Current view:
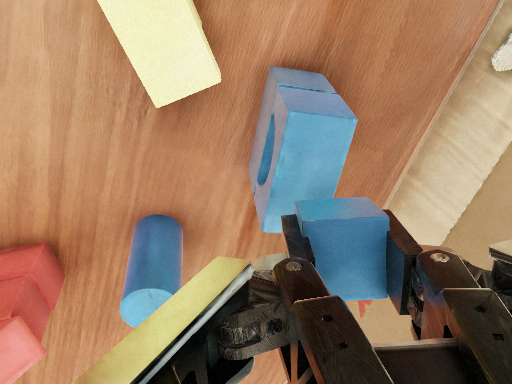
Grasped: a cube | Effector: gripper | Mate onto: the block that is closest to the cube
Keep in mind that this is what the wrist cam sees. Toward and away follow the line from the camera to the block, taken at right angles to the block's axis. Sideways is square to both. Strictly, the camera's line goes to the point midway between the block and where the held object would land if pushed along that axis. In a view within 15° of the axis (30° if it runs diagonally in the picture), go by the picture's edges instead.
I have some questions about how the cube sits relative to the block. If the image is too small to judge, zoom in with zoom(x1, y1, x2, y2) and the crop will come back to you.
zoom(200, 50, 470, 320)
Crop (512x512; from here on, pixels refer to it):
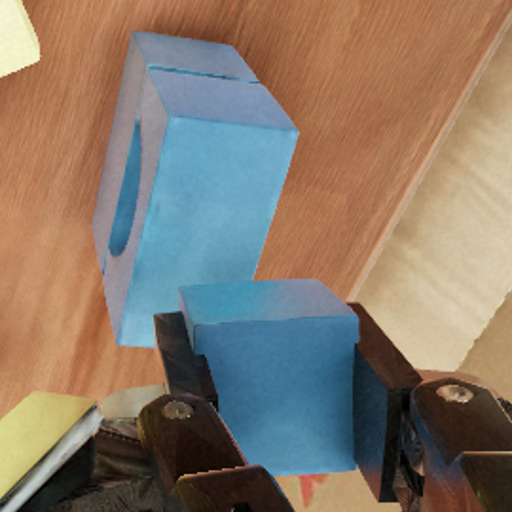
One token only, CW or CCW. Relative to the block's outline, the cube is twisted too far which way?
CCW
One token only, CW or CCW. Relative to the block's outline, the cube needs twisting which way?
CW
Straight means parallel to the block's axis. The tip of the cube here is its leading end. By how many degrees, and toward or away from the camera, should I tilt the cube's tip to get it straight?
21 degrees, toward the camera.
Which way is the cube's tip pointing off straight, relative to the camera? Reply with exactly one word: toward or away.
away
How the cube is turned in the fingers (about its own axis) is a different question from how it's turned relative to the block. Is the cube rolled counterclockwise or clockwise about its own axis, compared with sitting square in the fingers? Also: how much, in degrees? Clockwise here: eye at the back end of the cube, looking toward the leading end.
0 degrees
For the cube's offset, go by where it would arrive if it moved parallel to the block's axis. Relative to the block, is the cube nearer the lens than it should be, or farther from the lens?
Farther
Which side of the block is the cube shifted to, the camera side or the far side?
The far side, 11.2 mm.
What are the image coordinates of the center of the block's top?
[202, 246]
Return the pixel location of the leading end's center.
[248, 349]
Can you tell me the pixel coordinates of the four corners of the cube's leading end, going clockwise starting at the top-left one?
[176, 285], [317, 276], [317, 411], [181, 419]
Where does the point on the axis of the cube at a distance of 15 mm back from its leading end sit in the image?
[262, 373]
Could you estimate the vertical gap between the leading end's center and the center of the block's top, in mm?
25.7
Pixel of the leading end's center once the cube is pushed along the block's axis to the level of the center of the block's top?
[219, 282]
